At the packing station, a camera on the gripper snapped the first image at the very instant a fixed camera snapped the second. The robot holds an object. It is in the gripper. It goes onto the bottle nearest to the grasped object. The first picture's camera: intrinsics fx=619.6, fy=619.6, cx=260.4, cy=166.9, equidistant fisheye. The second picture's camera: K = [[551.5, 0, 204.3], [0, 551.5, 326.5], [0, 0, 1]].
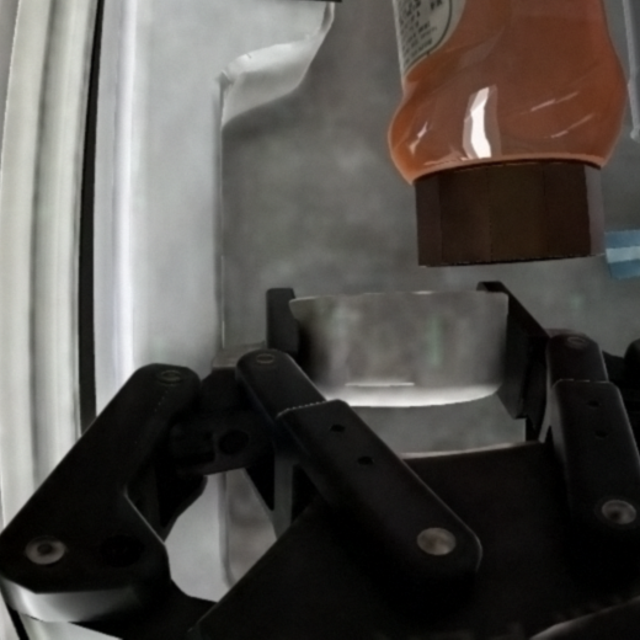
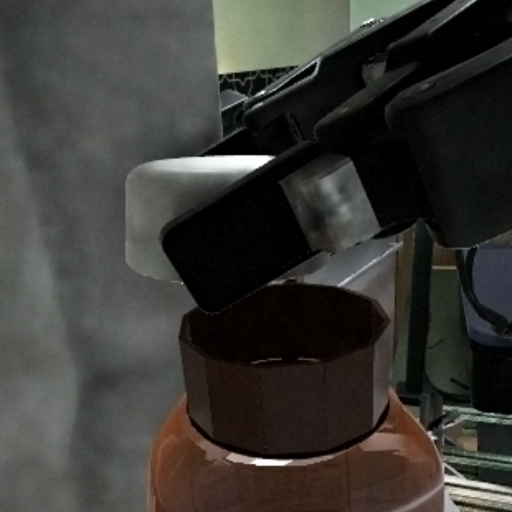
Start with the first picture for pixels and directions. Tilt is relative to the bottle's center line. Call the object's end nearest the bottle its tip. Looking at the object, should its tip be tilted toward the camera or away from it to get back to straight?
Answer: toward
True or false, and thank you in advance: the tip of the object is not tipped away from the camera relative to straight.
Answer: False
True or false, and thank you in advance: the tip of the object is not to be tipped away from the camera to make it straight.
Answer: True
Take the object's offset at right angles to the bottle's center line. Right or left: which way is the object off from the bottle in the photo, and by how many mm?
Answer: Left, 28.5 mm
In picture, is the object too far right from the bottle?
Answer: No
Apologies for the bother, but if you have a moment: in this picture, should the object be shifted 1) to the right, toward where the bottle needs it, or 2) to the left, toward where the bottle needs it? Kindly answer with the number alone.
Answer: 1
